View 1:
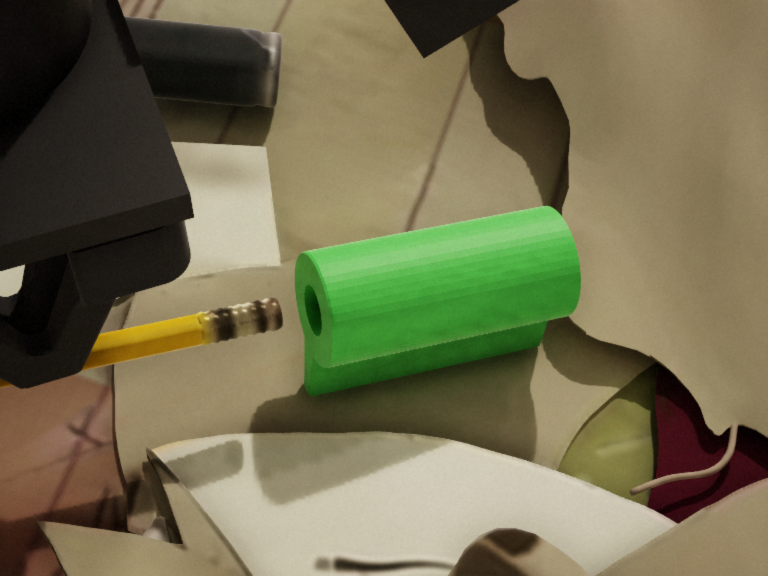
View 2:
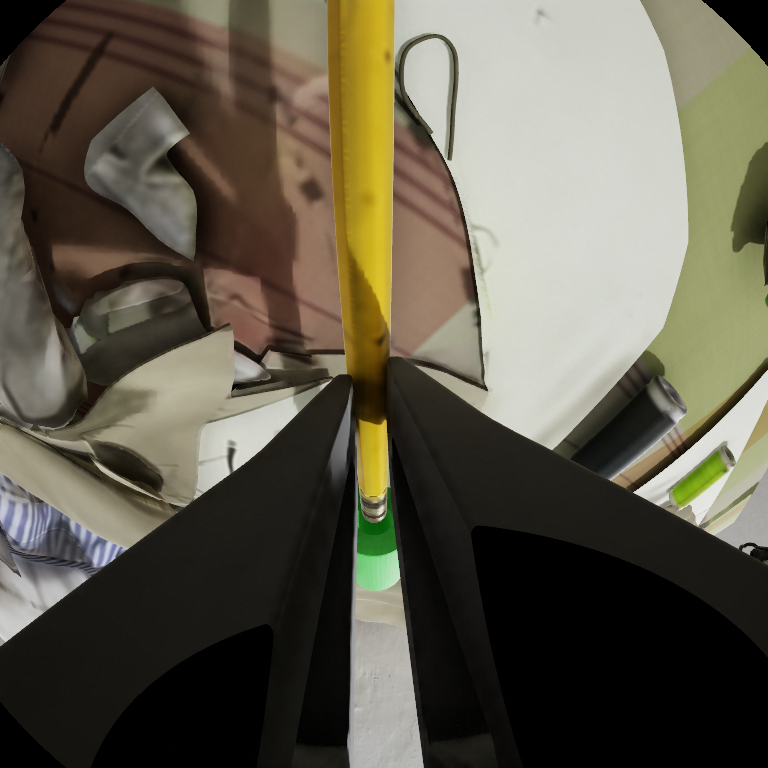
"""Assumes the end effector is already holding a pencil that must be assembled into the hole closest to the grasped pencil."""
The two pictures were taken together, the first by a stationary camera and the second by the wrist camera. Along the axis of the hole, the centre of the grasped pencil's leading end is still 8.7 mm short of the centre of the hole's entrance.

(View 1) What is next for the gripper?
It's lined up and straight, so push it straight in.
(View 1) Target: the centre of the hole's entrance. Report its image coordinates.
[312, 310]
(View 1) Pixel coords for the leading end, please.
[278, 312]
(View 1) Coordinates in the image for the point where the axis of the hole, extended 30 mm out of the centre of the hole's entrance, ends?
[188, 335]
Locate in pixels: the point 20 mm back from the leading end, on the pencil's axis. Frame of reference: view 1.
[194, 330]
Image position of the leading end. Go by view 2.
[374, 512]
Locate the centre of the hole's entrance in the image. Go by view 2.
[374, 518]
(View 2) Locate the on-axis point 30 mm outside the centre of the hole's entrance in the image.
[372, 476]
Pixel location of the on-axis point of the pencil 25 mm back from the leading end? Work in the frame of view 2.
[372, 474]
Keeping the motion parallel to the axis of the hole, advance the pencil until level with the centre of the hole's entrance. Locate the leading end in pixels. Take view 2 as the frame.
[374, 522]
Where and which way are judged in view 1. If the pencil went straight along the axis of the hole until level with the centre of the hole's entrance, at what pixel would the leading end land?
[313, 305]
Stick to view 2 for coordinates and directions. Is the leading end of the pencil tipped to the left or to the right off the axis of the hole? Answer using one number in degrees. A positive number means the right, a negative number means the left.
0
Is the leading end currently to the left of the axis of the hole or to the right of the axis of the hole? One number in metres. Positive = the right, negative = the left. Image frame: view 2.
0.0001
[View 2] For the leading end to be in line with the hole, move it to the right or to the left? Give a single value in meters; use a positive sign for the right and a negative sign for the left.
-0.0001
